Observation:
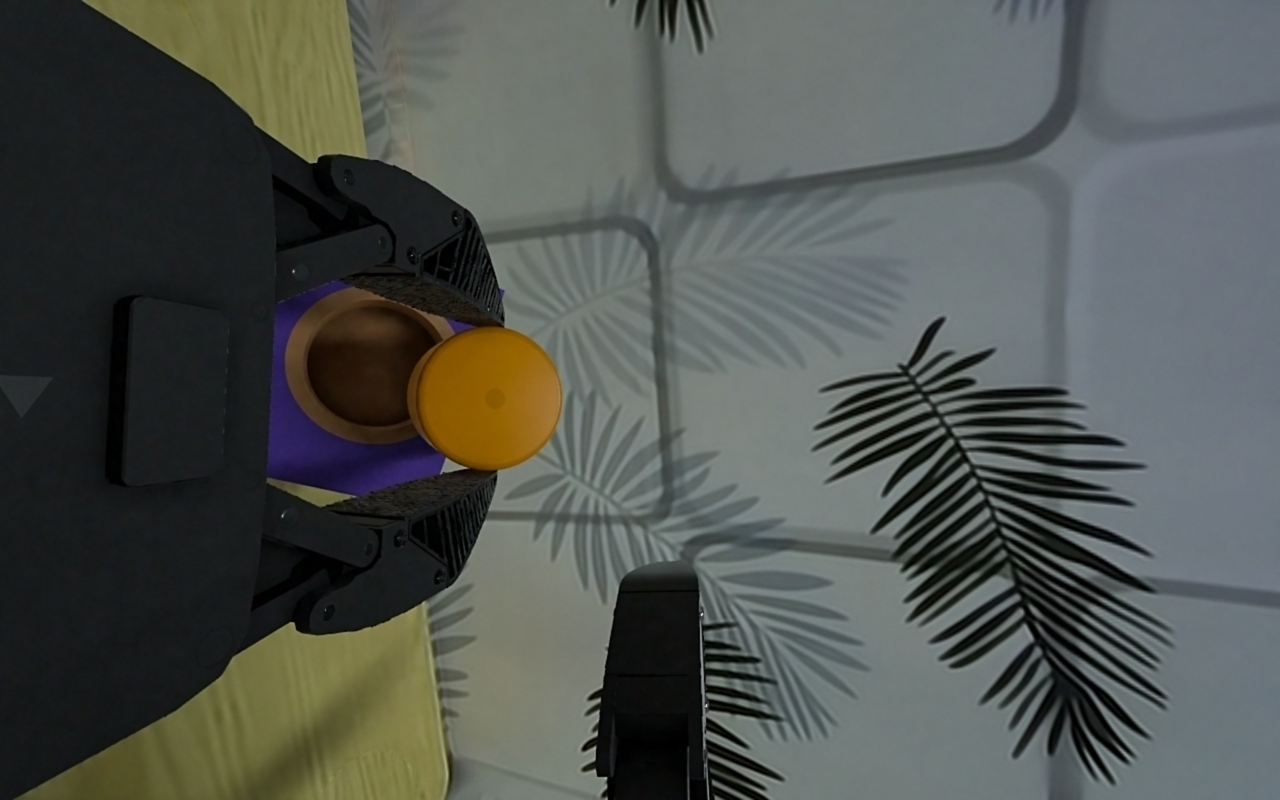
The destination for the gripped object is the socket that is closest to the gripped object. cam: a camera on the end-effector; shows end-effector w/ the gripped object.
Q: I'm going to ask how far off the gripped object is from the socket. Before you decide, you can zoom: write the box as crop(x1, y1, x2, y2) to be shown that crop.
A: crop(270, 130, 700, 560)
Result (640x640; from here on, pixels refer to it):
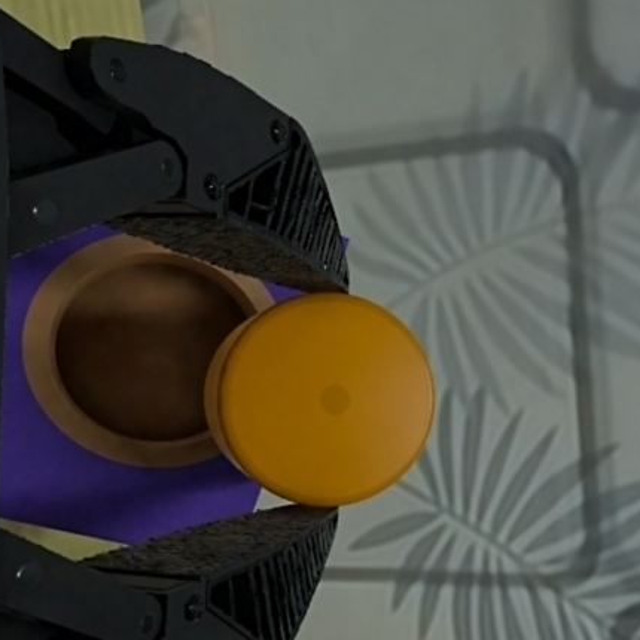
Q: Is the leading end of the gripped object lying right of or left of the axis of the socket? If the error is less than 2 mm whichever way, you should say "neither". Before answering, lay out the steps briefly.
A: Leading end at [304, 397], socket at [165, 350]
Gap along the axis ≈ 19.5 mm
Pushed straight in, it lands at [291, 396]
Its miss has a component of 125.1 px right
Scale that way ≈ 3.55 px/mm
Offset = 125.1 / 3.55 = 35.2 mm
Final answer: Right
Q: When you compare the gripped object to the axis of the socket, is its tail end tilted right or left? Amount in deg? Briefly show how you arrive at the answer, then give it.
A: Leading end at [304, 397]
30 mm back along its center line: [328, 399]
If it were straight, that would be at [329, 399]
The difference has a component of 0.2 px left
At about 3.92 px/mm, that's 0.2 / 3.92 = 0.1 mm
Its tail end leans asin(0.1 / 30) = 0° that way
Final answer: 0°
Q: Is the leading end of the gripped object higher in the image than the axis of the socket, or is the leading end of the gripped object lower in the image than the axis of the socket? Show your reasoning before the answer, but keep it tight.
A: Leading end at [304, 397], socket at [165, 350]
Gap along the axis ≈ 19.5 mm
Pushed straight in, it lands at [291, 396]
Its miss has a component of 45.5 px down in the image
Scale that way ≈ 3.29 px/mm
Offset = 45.5 / 3.29 = 13.8 mm
Final answer: Lower
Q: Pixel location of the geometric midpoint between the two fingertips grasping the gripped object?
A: [334, 399]
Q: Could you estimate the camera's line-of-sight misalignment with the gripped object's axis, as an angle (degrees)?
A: 12
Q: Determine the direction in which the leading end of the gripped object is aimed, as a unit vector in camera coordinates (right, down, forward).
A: [-0.50, -0.02, 0.87]
